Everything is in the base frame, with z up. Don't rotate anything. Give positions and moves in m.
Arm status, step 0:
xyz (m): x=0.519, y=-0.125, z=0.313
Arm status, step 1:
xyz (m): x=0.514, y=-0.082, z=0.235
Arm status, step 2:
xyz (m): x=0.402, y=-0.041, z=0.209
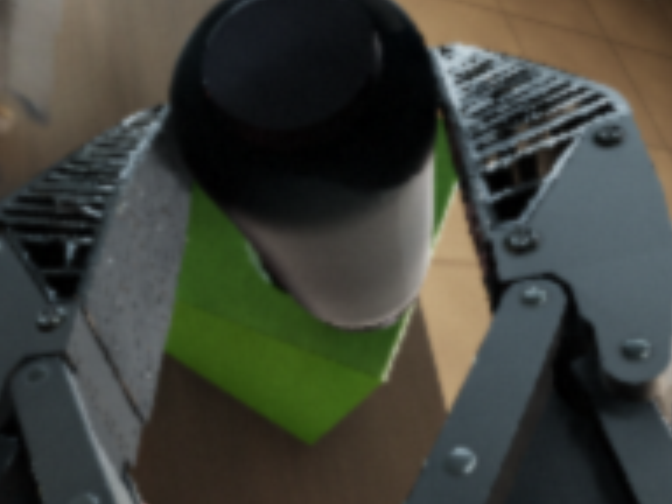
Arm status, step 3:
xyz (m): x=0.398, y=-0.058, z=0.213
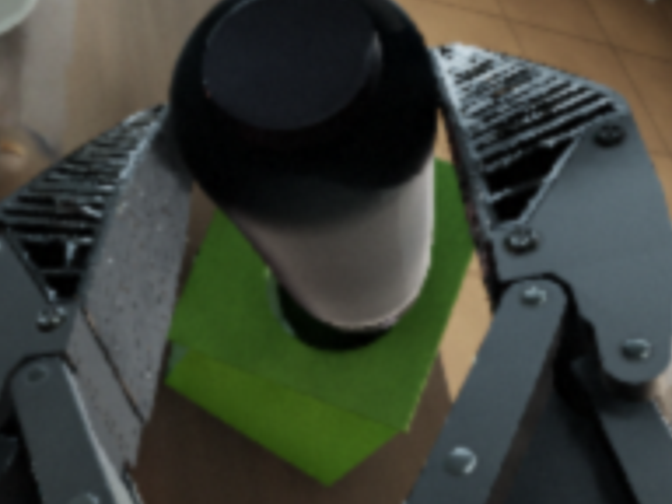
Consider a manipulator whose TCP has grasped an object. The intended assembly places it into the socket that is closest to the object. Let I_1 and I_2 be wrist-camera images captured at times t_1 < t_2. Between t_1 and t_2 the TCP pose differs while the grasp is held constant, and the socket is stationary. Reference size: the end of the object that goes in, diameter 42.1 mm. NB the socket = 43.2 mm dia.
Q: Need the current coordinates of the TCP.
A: x=0.398, y=-0.058, z=0.213
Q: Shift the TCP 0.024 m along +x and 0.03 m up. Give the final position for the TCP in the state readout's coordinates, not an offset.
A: x=0.422, y=-0.058, z=0.243
